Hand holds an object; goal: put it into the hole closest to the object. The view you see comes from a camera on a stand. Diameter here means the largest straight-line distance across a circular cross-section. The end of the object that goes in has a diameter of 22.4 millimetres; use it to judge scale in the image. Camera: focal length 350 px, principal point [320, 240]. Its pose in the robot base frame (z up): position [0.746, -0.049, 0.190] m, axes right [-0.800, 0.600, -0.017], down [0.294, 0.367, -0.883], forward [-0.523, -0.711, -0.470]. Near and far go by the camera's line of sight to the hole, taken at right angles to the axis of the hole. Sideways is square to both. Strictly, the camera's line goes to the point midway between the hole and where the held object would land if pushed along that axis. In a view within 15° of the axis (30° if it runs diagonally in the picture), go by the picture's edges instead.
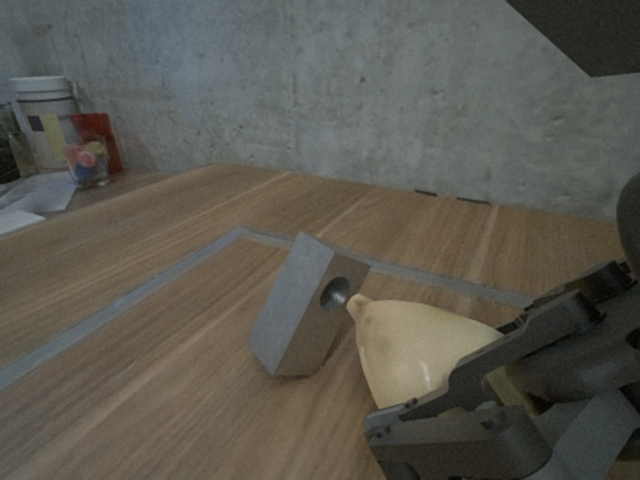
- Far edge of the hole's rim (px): [344, 300]
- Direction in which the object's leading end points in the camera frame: [-0.59, -0.48, 0.64]

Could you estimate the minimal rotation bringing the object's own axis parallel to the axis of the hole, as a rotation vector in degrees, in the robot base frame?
[8, 0, 0]

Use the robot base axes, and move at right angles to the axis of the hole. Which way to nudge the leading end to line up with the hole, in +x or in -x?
+x

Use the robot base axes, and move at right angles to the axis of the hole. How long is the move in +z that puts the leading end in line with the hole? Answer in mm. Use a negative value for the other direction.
0.0

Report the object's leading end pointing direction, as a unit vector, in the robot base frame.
[0.00, -0.99, 0.13]
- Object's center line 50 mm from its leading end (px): [418, 360]

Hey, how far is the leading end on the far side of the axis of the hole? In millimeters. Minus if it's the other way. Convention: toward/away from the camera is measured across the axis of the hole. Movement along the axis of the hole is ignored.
2.5

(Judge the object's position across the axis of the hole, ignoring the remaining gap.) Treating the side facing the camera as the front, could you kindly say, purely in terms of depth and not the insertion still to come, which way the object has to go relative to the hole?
Toward the front
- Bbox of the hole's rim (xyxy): [319, 276, 349, 310]
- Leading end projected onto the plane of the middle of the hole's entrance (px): [340, 291]
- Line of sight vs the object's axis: 60.4°

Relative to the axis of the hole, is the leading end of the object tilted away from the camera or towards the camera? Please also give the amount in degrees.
Towards, 5.7°
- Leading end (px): [353, 301]

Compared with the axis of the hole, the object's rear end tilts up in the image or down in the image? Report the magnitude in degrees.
Down, 5.1°

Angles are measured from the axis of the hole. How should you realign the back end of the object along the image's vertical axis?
Tilt it up

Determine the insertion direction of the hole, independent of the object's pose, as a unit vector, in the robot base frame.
[0.00, -1.00, 0.00]
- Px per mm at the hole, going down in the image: 1.6
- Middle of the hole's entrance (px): [335, 293]
